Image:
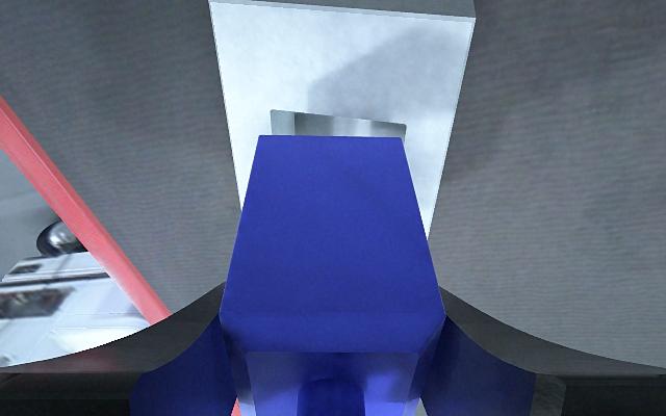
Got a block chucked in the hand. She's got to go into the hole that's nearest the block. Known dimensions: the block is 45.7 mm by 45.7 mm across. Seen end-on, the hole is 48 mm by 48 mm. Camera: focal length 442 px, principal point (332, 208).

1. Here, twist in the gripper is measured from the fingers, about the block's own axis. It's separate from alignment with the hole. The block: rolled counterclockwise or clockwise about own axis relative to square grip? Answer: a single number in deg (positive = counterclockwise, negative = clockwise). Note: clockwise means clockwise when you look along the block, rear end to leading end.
0
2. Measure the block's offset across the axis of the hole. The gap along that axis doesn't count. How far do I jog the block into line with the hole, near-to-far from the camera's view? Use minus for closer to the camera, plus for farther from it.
+2.5 mm
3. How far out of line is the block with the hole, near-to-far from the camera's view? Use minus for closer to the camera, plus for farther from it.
-2.5 mm
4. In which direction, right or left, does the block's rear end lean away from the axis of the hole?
Right
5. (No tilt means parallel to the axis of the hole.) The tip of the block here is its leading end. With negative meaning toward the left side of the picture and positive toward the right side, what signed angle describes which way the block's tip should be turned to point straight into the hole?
+11°
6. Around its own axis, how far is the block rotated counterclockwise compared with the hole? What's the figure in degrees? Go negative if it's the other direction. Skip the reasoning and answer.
-1
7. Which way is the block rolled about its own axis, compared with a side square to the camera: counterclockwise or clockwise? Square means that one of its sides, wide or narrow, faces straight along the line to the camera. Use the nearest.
Clockwise
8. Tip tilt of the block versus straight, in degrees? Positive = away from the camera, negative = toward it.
+3°
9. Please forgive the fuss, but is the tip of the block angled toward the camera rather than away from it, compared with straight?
No
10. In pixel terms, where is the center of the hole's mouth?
(335, 173)
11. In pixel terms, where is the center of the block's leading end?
(328, 189)
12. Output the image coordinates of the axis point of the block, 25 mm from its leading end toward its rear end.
(329, 239)
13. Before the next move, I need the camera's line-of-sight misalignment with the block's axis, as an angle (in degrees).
38
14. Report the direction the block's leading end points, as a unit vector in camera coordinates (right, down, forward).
[-0.01, -0.65, 0.76]
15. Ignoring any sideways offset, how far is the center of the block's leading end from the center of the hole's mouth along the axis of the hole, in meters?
0.0135 m
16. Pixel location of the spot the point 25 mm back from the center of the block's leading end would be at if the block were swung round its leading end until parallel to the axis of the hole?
(312, 238)
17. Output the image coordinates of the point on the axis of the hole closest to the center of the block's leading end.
(328, 194)
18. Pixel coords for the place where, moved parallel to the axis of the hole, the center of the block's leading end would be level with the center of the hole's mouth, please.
(336, 167)
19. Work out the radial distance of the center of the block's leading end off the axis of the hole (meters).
0.0026
